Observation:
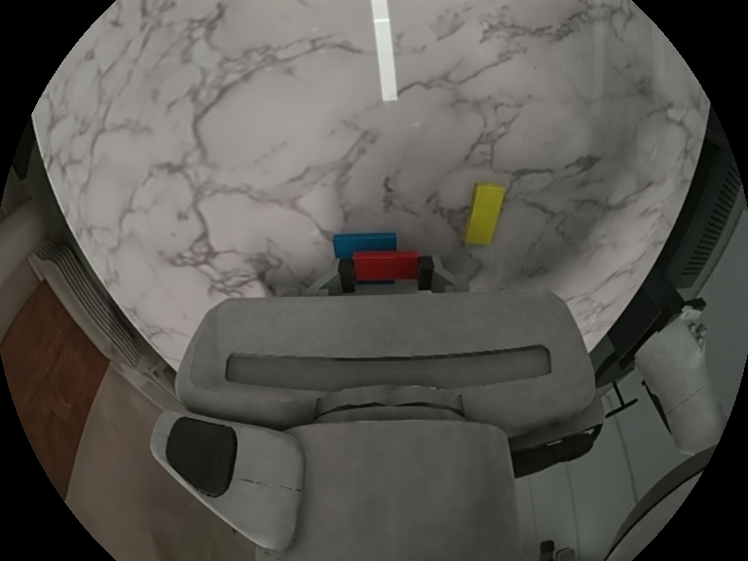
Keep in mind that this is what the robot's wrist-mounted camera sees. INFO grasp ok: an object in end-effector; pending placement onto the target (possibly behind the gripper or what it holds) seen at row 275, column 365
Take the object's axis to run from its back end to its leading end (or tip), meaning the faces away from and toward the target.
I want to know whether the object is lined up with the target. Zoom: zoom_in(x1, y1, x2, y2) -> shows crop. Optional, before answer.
zoom_in(300, 130, 480, 310)
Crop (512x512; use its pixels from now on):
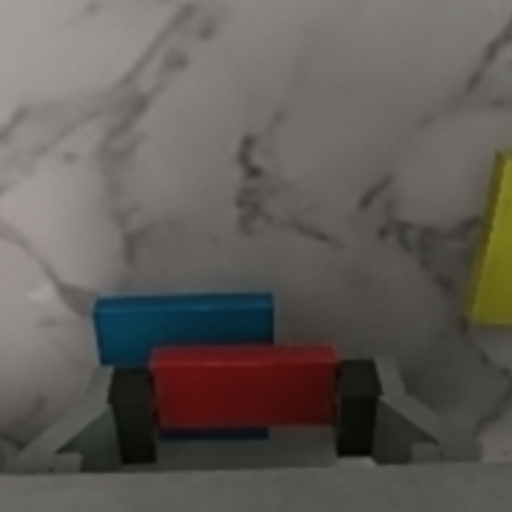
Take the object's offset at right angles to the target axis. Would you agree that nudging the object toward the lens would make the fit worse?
Yes
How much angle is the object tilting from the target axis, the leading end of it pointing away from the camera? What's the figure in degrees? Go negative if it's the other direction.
+1
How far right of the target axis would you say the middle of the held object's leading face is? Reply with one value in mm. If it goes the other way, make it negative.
+14.5
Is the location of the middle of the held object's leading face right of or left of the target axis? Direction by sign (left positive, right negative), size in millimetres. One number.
-14.5
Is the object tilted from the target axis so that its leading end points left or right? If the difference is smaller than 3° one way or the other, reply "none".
none
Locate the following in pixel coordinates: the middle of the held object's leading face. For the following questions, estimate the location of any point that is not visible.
[244, 377]
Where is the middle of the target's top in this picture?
[185, 414]
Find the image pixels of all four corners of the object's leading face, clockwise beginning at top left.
[152, 346], [335, 343], [329, 406], [158, 409]
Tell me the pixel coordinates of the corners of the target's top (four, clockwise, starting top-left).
[98, 385], [270, 382], [268, 441], [108, 443]
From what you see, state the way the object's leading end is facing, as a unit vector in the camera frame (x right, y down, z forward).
[0.02, -0.66, 0.75]
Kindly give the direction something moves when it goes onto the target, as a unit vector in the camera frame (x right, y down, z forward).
[0.01, -0.67, 0.74]
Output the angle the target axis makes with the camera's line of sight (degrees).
41°
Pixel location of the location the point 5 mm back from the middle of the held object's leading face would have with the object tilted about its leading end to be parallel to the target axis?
[244, 390]
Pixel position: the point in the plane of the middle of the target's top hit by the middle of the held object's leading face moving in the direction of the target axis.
[243, 366]
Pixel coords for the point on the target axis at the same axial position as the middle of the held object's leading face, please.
[185, 425]
